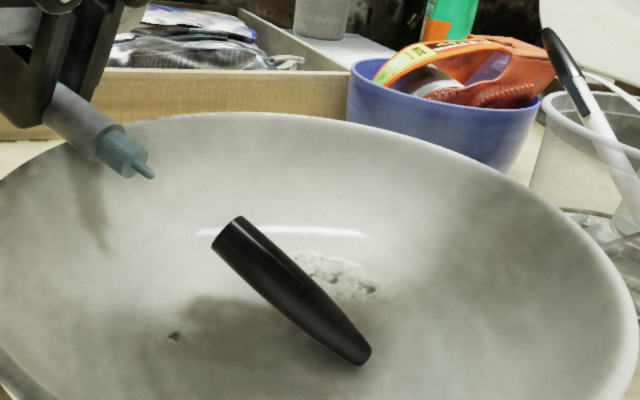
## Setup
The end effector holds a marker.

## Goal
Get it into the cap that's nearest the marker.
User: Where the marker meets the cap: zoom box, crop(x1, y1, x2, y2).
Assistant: crop(60, 20, 300, 260)
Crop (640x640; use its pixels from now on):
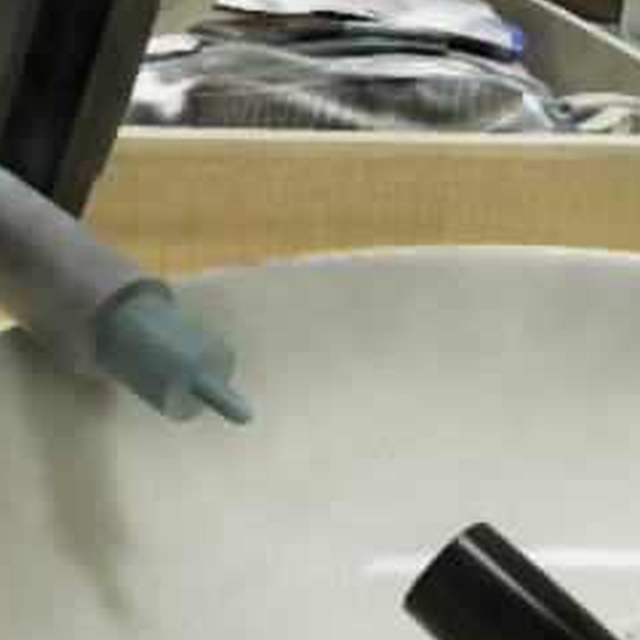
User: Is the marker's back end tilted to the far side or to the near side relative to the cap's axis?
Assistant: Far side
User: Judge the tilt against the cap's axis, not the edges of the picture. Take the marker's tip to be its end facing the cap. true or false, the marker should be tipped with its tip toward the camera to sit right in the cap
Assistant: false
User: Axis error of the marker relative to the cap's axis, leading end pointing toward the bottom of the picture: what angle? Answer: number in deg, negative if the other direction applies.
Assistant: -6
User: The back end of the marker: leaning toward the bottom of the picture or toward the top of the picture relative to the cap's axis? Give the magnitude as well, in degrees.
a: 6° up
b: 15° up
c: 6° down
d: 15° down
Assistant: c
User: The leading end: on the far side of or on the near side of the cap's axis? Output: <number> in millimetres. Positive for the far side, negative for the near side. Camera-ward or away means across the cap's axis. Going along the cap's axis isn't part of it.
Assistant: -5.4
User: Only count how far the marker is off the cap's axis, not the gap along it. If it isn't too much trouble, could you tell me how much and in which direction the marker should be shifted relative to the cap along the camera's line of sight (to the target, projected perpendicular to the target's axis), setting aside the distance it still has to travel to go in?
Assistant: 5.4 mm away from the camera
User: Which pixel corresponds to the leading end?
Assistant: (250, 419)
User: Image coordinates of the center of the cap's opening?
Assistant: (443, 564)
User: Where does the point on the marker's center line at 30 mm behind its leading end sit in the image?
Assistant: (30, 260)
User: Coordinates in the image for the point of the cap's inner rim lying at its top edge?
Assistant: (480, 525)
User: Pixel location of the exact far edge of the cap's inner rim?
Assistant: (450, 571)
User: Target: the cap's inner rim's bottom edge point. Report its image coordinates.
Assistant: (406, 603)
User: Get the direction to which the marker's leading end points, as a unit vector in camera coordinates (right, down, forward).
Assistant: [0.81, 0.56, -0.16]
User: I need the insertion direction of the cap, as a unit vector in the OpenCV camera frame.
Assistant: [0.75, 0.66, -0.09]
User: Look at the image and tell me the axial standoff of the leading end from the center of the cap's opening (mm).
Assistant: 23.3 mm
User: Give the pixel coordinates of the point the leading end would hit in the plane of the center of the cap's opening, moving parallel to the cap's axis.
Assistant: (420, 574)
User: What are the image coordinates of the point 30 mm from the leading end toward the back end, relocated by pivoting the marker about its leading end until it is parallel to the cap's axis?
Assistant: (39, 227)
